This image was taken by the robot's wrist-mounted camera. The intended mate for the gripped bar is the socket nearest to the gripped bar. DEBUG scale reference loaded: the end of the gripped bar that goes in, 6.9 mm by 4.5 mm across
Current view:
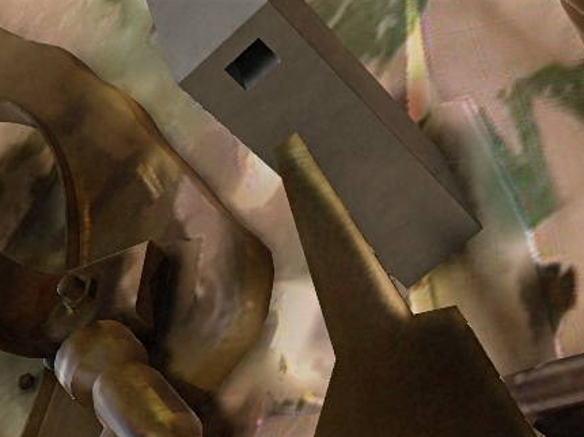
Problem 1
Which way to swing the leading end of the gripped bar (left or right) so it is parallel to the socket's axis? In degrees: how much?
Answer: Right, 0.8 degrees
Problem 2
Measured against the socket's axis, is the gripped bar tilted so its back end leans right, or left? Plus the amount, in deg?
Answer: Right, 0.8 degrees
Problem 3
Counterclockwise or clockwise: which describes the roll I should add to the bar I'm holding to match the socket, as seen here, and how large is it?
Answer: Counterclockwise, 10.3°.
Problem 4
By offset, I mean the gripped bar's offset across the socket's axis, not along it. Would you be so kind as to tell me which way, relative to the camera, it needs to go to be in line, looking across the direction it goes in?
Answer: Toward the camera
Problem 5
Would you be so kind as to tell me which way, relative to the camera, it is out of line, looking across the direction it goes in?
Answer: Away from the camera
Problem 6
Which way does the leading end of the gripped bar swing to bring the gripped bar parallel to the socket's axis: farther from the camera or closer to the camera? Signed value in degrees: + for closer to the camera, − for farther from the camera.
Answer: 0.7
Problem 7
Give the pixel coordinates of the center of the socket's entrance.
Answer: (252, 65)
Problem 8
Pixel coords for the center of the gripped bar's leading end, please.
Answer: (291, 149)
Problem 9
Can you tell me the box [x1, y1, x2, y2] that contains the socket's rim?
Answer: [223, 37, 281, 91]
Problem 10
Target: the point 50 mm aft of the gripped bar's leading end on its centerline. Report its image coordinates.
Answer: (384, 349)
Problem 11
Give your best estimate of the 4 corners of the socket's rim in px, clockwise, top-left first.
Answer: (223, 69), (258, 37), (281, 60), (247, 91)
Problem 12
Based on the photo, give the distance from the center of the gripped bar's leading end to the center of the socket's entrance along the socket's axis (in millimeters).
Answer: 19 mm
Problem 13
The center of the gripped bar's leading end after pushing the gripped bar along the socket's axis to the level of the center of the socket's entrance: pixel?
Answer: (264, 88)
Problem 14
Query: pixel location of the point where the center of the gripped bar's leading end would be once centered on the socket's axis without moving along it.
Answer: (279, 126)
